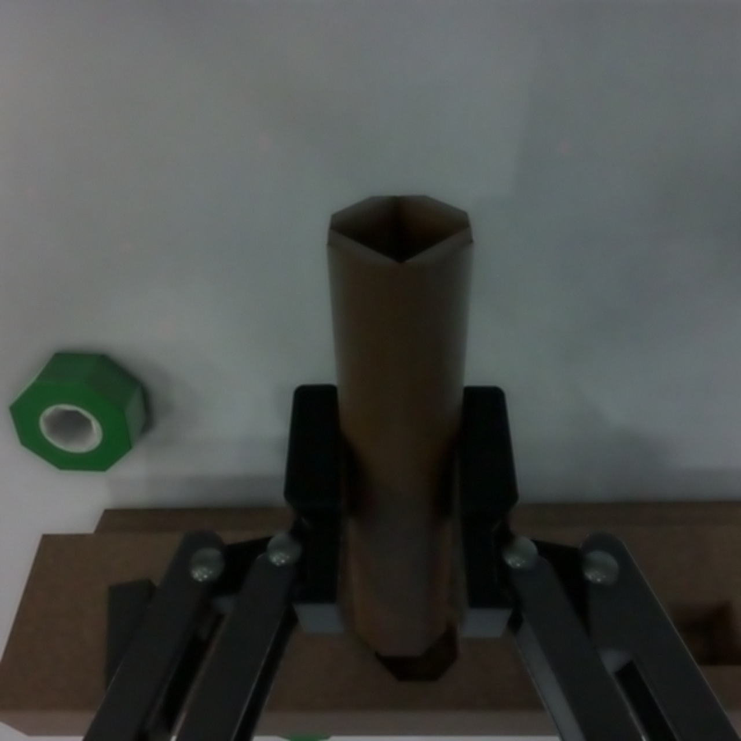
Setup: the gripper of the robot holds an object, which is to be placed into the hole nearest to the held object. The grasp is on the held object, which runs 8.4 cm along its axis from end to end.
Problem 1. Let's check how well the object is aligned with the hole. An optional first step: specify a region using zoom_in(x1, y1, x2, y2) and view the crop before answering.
zoom_in(210, 311, 640, 741)
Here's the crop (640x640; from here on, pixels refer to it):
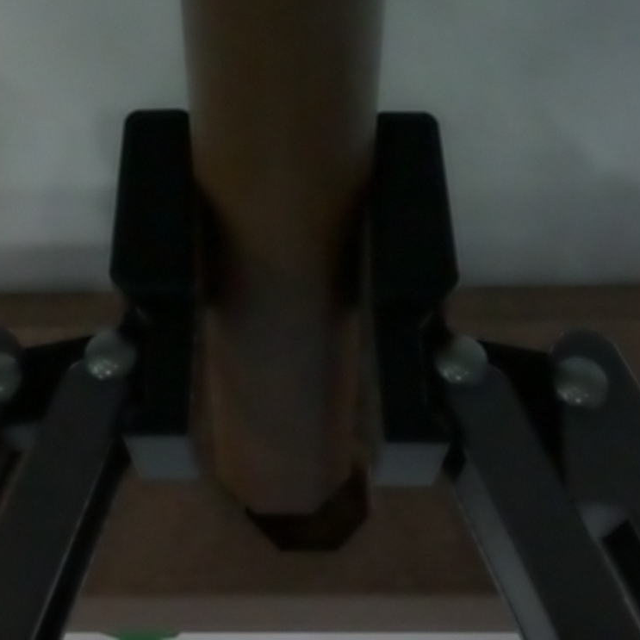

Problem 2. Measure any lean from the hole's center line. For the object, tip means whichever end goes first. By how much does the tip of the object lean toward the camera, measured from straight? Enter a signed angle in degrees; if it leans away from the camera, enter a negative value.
12°

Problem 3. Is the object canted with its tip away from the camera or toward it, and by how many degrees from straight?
Tip toward the camera, 12°

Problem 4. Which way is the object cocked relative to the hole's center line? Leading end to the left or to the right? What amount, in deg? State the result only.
0 degrees

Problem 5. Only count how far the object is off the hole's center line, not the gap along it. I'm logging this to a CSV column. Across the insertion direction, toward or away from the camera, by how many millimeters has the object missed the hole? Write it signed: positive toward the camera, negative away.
-2

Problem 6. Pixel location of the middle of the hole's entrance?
(306, 481)

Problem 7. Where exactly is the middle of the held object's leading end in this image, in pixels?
(282, 452)

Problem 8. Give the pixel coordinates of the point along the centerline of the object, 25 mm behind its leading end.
(282, 334)

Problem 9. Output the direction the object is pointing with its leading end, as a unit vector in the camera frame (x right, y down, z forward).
[0.03, 0.77, 0.64]

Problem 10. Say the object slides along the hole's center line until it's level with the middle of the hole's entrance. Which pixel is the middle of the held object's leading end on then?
(283, 467)
